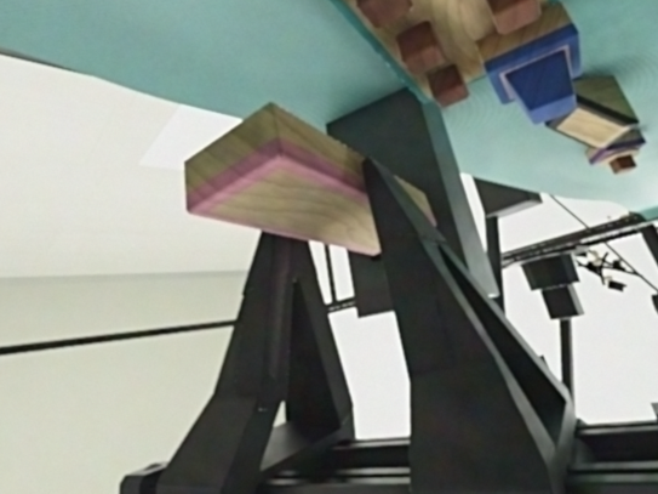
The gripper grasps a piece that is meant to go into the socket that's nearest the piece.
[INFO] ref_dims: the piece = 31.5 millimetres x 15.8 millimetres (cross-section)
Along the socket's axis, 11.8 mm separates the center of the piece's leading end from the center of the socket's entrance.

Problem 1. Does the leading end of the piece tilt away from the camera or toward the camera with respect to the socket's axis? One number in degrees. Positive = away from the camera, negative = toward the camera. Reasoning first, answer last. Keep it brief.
If it were straight, the piece would be seen about 25° from end-on
It's seen about 26° from end-on
Its tail end leans 26 - 25 = 1° away from the camera, so its leading end points toward the camera
=> -1
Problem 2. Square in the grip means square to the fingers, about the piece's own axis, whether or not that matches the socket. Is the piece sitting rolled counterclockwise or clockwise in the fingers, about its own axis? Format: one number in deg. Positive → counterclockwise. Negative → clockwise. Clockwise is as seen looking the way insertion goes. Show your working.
Across its leading end, its midline runs from (392, 207) to (404, 241)
Square in the fingers, that would run from (394, 206) to (402, 242)
So it's rolled about 7° counterclockwise
=> 7
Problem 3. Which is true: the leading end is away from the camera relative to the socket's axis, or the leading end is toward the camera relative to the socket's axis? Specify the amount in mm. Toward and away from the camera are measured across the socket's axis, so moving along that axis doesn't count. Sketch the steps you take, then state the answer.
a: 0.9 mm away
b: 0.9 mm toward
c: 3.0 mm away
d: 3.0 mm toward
Leading end at (398, 224), socket at (400, 233)
Gap along the axis ≈ 11.8 mm
Pushed straight in, it lands at (408, 227)
Its miss has a component of 6.3 px toward the camera
Scale that way ≈ 2.08 px/mm
Offset = 6.3 / 2.08 = 3.0 mm
=> d
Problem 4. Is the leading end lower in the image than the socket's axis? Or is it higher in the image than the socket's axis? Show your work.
Leading end at (398, 224), socket at (400, 233)
Gap along the axis ≈ 11.8 mm
Pushed straight in, it lands at (408, 227)
Its miss has a component of 8.0 px up in the image
Scale that way ≈ 2.25 px/mm
Offset = 8.0 / 2.25 = 3.6 mm
=> higher
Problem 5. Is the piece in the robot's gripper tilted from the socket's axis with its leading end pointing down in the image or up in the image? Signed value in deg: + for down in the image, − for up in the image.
1
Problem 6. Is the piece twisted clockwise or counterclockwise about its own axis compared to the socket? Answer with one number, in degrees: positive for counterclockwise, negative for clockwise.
7
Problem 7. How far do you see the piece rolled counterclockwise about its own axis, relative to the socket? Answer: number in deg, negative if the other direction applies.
7
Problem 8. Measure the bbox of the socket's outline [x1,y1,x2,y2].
[364, 203, 441, 263]
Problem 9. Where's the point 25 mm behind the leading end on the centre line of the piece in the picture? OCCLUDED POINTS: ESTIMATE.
(369, 213)
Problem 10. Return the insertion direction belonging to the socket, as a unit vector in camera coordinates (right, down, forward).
[0.52, 0.29, 0.80]
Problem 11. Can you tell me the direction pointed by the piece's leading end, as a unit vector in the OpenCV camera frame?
[0.53, 0.31, 0.79]
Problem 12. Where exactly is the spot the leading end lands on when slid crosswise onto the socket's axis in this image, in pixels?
(389, 230)
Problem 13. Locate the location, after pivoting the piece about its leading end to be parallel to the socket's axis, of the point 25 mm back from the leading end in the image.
(370, 215)
